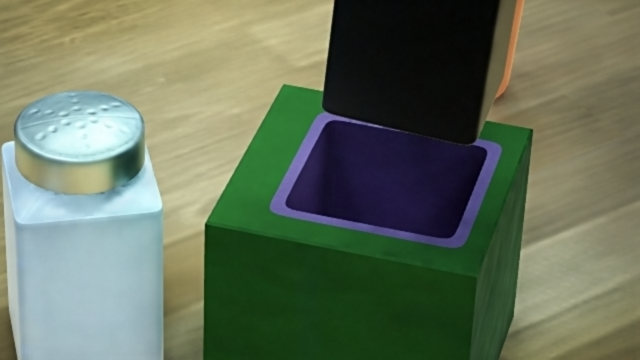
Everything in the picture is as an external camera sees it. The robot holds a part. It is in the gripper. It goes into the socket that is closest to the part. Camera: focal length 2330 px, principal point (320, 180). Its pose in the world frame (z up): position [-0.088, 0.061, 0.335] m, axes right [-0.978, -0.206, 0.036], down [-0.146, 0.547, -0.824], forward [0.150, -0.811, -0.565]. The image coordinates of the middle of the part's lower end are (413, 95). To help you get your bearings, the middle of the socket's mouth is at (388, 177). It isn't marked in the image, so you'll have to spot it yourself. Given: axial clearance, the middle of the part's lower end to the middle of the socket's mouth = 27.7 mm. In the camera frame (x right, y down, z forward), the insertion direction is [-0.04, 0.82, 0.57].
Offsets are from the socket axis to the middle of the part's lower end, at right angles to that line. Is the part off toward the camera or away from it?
toward
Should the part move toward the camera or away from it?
away
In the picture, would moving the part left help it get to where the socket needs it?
Yes
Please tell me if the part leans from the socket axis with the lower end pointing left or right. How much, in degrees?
left, 4°
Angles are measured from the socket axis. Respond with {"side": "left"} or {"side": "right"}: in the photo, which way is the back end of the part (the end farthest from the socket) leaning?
{"side": "right"}
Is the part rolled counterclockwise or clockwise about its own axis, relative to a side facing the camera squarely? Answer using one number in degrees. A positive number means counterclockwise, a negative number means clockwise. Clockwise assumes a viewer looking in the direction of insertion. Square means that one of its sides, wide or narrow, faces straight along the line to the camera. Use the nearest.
-9
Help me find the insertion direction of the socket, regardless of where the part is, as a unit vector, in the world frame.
[0.00, 0.00, -1.00]
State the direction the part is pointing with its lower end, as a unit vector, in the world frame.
[0.06, 0.03, -1.00]
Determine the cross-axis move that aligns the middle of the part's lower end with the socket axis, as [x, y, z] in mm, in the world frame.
[5.6, -6.3, 0.0]
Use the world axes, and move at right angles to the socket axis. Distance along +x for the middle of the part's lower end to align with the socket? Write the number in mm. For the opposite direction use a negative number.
+5.6
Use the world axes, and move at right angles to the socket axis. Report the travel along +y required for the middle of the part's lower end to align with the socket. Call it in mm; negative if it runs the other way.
-6.3
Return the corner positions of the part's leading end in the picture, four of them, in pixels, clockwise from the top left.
(357, 41), (506, 76), (473, 152), (317, 115)
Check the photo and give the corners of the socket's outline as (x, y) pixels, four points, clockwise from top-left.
(328, 118), (490, 147), (452, 240), (281, 207)
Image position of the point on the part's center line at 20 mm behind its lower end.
(425, 18)
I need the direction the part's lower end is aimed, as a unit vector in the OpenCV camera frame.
[-0.10, 0.83, 0.55]
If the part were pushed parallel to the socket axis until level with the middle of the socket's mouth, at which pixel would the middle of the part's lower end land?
(406, 195)
